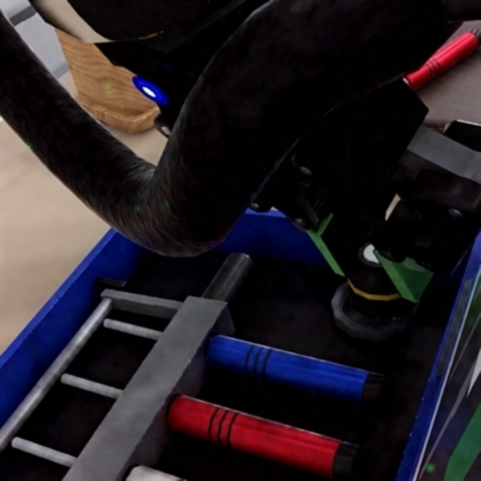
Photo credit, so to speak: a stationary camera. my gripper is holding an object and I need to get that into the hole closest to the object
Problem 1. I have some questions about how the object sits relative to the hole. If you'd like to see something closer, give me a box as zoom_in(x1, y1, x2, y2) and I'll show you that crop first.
zoom_in(301, 190, 481, 370)
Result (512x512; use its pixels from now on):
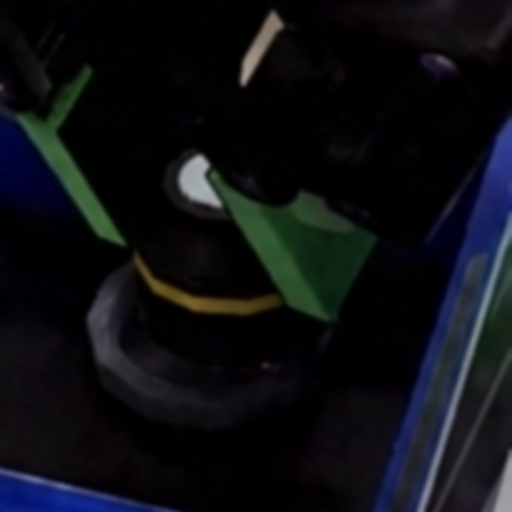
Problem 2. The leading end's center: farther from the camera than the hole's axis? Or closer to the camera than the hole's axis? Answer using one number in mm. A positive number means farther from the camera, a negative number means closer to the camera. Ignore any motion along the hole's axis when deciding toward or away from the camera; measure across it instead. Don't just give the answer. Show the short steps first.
Leading end at [235, 312], hole at [211, 313]
Gap along the axis ≈ 5.4 mm
Pushed straight in, it lands at [238, 337]
Its miss has a component of 27.0 px closer to the camera
Scale that way ≈ 4.49 px/mm
Offset = 27.0 / 4.49 = 6.0 mm
=> -6.0
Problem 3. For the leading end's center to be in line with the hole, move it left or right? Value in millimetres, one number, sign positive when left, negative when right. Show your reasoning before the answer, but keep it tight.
Leading end at [235, 312], hole at [211, 313]
Gap along the axis ≈ 5.4 mm
Pushed straight in, it lands at [238, 337]
Its miss has a component of 23.4 px right
Scale that way ≈ 6.57 px/mm
Offset = 23.4 / 6.57 = 3.6 mm
=> 3.6
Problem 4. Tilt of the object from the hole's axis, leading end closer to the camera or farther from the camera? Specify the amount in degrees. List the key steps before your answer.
If it were straight, the object would be seen about 47° from end-on
It's seen about 51° from end-on
Its top leans 51 - 47 = 4° farther from the camera, so its leading end points closer to the camera
=> Closer, 4°
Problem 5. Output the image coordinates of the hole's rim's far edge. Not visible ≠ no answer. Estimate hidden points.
[203, 246]
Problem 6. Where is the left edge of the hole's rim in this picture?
[109, 324]
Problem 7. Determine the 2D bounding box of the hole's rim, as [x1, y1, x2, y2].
[110, 245, 314, 386]
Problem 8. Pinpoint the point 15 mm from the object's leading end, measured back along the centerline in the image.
[232, 232]
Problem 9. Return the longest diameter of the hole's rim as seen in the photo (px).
205 px
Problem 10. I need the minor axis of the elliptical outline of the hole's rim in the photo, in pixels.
139 px
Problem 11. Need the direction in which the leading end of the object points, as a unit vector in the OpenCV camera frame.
[0.13, 0.83, 0.55]
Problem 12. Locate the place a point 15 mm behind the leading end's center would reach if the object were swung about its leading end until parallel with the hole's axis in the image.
[225, 237]
